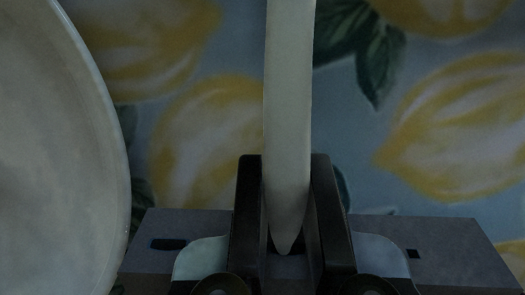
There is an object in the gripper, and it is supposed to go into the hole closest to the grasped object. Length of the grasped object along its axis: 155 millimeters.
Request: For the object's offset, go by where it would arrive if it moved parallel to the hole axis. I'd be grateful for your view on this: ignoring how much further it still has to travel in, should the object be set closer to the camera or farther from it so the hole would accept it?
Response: farther

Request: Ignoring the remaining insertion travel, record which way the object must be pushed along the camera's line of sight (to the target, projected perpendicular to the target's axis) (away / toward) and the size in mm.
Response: Away, 1.6 mm

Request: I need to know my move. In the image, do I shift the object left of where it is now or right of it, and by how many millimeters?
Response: Right of it, 1.6 mm

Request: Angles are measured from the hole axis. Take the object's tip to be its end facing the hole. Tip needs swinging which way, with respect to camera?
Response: Away from the camera.

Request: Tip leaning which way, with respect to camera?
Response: Toward the camera.

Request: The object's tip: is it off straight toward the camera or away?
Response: Toward, by 1.6°.
